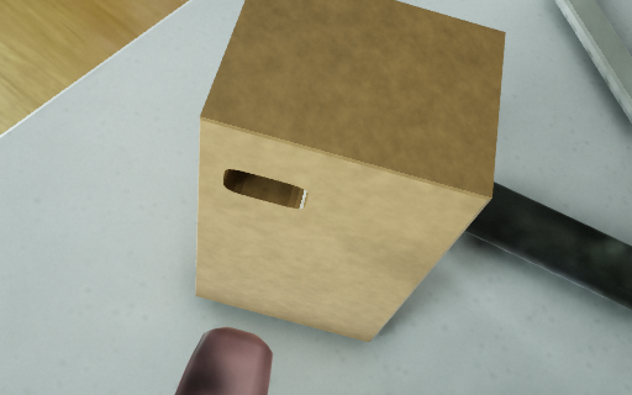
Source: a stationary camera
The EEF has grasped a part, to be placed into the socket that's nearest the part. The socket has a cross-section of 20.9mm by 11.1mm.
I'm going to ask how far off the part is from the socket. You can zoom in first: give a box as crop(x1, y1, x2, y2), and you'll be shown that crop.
crop(140, 65, 470, 395)
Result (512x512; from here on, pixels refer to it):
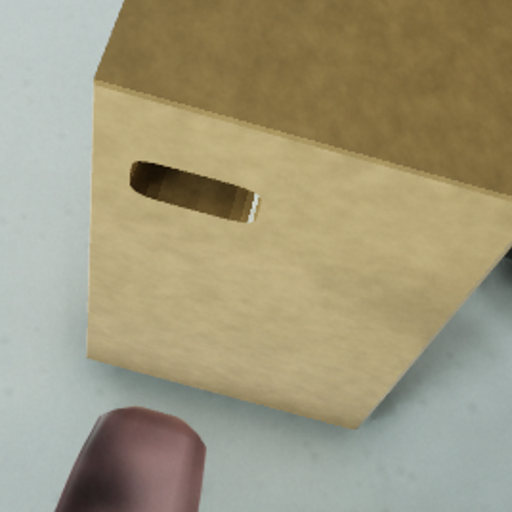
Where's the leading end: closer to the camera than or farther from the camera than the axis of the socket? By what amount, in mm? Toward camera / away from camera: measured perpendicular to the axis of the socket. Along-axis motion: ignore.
5.0 mm farther
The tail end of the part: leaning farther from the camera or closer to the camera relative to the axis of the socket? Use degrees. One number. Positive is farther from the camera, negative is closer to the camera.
0
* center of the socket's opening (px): (194, 192)
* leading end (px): (156, 417)
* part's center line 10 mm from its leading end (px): (136, 485)
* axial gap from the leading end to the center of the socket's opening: 34.2 mm
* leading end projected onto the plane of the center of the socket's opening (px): (213, 214)
